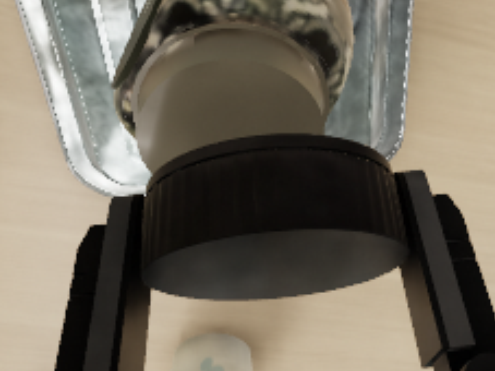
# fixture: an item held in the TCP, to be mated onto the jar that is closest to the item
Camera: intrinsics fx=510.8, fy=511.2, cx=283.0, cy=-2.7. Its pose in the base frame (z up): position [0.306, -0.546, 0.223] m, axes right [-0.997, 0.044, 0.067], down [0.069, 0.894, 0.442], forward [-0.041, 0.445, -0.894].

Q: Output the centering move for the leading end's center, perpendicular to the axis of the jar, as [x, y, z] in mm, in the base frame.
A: [10.7, -0.8, 0.0]

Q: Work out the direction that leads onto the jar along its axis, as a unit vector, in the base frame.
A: [0.00, 0.00, -1.00]

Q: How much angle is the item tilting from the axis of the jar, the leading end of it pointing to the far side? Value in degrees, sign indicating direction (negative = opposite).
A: -22.8

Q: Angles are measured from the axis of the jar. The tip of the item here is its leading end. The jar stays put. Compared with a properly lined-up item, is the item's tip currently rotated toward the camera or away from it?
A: The tip is rotated 22.8° toward the camera.

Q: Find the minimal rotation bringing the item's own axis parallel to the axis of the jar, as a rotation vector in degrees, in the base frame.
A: [23, 0, 0]

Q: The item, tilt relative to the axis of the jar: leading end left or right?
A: left

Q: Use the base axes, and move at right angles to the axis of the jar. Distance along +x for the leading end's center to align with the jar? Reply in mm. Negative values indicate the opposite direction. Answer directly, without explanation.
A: +11

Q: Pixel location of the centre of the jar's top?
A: (231, 138)

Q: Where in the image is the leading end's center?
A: (270, 188)

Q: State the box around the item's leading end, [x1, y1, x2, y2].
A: [145, 132, 391, 227]

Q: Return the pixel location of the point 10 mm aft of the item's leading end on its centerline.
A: (273, 228)

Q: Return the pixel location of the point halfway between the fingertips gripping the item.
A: (271, 203)

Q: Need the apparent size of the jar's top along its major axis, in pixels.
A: 190

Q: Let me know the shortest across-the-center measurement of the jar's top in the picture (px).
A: 147

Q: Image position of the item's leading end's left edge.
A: (147, 196)

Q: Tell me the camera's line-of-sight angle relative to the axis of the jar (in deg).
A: 41.6

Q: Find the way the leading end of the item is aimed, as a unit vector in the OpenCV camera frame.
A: [-0.08, -0.75, 0.65]

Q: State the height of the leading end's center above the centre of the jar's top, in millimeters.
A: 19

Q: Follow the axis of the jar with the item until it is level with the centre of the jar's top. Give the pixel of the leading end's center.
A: (267, 137)

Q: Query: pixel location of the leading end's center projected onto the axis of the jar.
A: (229, 189)

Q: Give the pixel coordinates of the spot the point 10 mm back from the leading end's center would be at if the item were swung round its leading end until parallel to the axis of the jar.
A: (272, 220)
